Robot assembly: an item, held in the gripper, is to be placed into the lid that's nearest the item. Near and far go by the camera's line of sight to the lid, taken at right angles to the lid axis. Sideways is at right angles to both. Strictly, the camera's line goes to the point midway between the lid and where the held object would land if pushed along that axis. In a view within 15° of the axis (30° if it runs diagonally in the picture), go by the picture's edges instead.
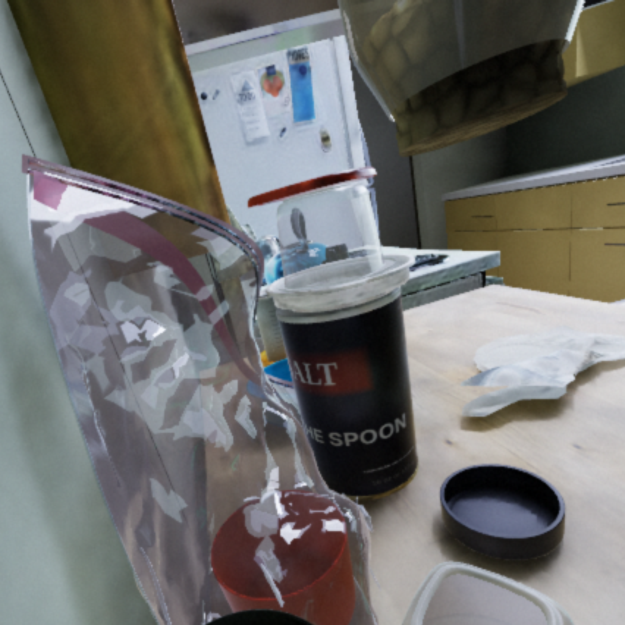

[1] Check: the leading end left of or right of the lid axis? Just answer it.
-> Left

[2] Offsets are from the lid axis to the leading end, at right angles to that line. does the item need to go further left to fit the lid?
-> no

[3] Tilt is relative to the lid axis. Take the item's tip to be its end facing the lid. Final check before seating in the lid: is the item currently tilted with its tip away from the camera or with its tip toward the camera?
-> It is tilted with its tip 3.7° toward the camera.

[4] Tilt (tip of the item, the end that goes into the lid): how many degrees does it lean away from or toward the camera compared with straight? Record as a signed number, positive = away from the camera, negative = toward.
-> -3.7°

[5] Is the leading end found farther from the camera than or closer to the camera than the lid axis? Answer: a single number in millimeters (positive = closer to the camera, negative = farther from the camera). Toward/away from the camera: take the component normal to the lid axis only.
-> +19

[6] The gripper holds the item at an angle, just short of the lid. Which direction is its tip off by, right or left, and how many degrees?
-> Right, 3.8 degrees

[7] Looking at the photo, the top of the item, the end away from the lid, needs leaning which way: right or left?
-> right
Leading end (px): (475, 129)
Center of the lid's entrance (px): (498, 496)
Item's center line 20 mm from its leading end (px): (468, 70)
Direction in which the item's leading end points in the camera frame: [0.27, 0.92, 0.28]
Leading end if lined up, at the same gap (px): (481, 130)
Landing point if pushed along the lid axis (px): (494, 518)
